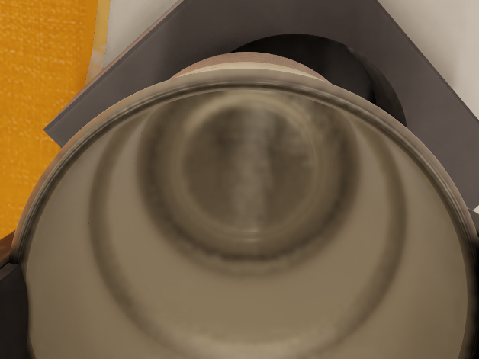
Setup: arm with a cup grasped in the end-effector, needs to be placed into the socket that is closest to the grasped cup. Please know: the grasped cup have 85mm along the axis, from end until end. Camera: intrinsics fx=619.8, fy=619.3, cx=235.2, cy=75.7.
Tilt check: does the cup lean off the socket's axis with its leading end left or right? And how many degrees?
Right, 4°
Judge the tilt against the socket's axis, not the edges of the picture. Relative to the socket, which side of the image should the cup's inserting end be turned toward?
Left
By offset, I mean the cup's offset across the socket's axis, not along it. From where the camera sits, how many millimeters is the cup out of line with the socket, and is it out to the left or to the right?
14.2 mm, to the left
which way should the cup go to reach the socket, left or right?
right
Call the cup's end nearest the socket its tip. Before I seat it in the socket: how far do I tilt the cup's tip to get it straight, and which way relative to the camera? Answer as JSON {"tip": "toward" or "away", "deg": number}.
{"tip": "toward", "deg": 4}
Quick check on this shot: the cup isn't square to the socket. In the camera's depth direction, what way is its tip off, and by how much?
Away from the camera, 4°
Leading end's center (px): (247, 165)
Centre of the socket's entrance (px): (292, 151)
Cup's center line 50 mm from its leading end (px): (246, 230)
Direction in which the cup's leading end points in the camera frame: [0.02, -0.14, 0.99]
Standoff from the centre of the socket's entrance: 0.47 cm
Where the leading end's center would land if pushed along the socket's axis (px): (246, 160)
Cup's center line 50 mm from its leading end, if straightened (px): (264, 239)
